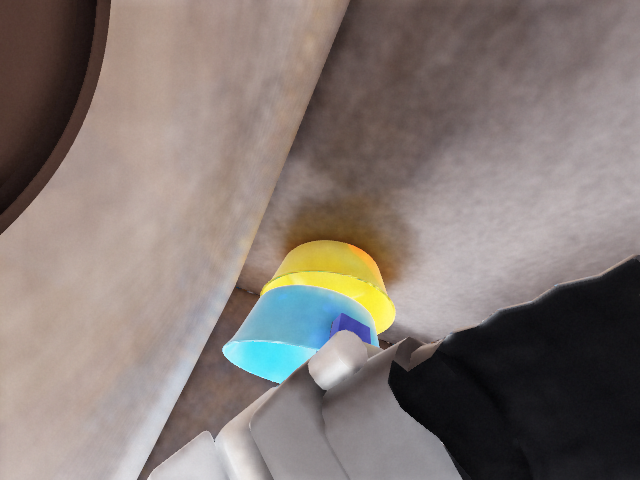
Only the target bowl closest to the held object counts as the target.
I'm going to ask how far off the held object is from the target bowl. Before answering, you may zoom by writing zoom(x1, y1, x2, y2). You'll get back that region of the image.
zoom(180, 240, 420, 480)
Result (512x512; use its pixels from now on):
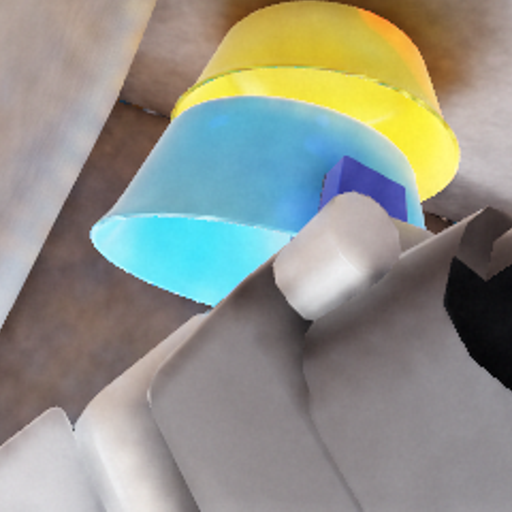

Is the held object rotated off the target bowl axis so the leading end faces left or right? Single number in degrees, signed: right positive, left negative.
3

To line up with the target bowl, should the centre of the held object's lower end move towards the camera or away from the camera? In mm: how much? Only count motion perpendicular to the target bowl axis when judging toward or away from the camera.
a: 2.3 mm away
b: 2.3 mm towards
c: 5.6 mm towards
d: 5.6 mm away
d

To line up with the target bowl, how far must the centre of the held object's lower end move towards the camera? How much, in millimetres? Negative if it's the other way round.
-5.6

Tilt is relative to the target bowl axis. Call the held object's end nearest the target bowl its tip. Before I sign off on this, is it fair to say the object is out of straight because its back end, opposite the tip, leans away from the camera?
Yes

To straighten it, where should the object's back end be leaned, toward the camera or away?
It should be leaned toward the camera.
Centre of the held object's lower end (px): (289, 158)
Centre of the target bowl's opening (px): (310, 153)
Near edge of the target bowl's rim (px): (323, 68)
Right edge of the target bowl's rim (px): (447, 174)
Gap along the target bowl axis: 6.2 mm
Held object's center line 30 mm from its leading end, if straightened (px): (277, 236)
